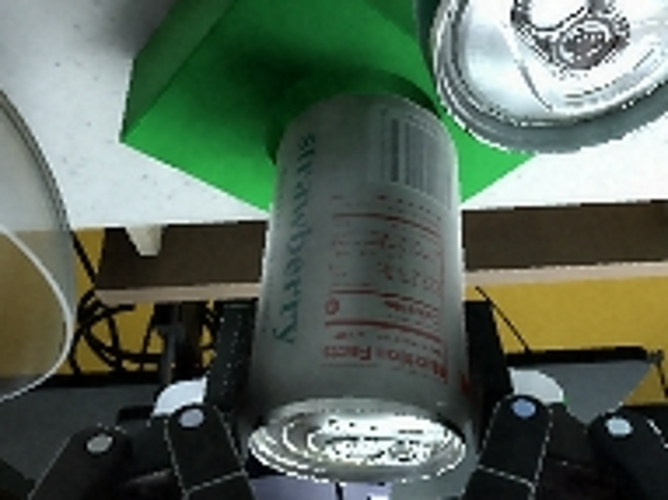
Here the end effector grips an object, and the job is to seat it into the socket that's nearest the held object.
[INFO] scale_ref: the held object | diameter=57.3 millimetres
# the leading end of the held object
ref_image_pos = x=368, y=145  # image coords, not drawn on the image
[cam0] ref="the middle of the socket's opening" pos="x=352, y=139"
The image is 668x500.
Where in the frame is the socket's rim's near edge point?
x=347, y=67
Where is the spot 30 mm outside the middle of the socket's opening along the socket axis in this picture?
x=356, y=210
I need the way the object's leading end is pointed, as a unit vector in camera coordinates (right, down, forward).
[0.03, -0.86, 0.51]
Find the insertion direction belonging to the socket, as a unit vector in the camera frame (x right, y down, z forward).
[-0.05, -0.87, 0.49]
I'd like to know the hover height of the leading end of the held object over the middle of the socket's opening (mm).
3.6
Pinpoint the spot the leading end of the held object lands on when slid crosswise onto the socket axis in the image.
x=353, y=147
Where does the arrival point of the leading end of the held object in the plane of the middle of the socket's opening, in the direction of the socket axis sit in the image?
x=367, y=136
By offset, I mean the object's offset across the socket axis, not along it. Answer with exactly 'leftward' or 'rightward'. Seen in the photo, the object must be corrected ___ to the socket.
leftward
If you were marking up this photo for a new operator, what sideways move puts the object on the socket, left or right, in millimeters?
Left, 4.8 mm
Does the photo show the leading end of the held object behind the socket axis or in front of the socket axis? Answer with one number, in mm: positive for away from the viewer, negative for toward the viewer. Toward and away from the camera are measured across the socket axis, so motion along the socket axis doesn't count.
-0.6
